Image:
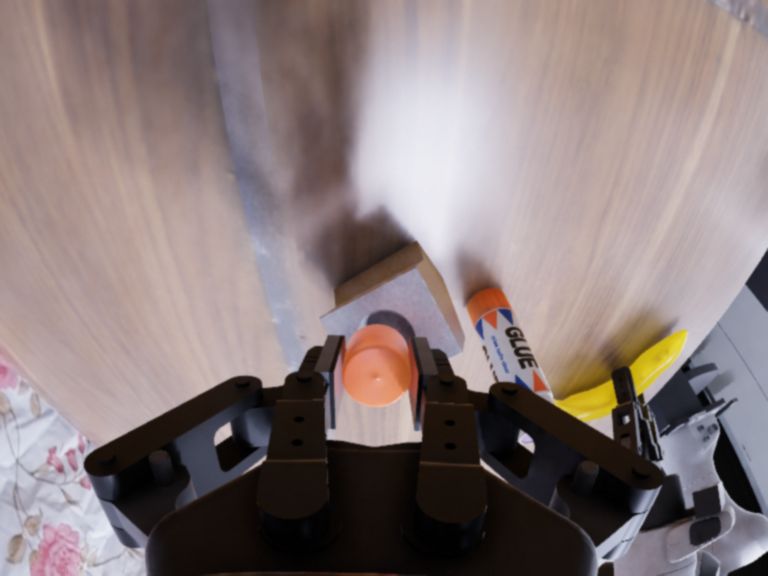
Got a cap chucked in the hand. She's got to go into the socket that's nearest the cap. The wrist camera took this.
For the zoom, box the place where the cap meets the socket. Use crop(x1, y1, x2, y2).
crop(310, 290, 440, 420)
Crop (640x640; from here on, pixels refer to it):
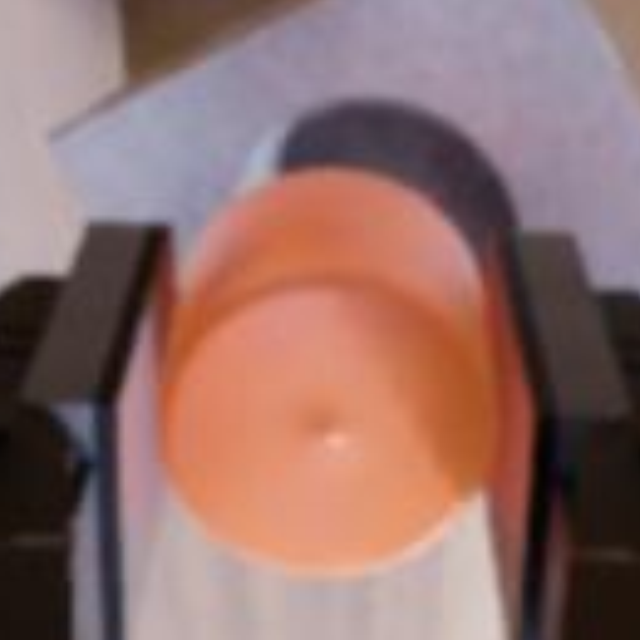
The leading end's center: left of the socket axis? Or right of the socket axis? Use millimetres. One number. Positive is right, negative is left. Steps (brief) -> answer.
Leading end at (331, 315), socket at (373, 240)
Gap along the axis ≈ 14.5 mm
Pushed straight in, it lands at (372, 260)
Its miss has a component of 1.9 px left
Scale that way ≈ 10.26 px/mm
Offset = 1.9 / 10.26 = 0.2 mm
So: -0.2
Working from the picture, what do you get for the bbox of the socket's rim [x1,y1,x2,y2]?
[232, 97, 520, 376]
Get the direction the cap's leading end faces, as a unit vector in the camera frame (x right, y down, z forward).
[0.00, -0.20, 0.98]
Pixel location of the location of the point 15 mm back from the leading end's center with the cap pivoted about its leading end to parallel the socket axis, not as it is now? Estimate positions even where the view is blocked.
(281, 380)
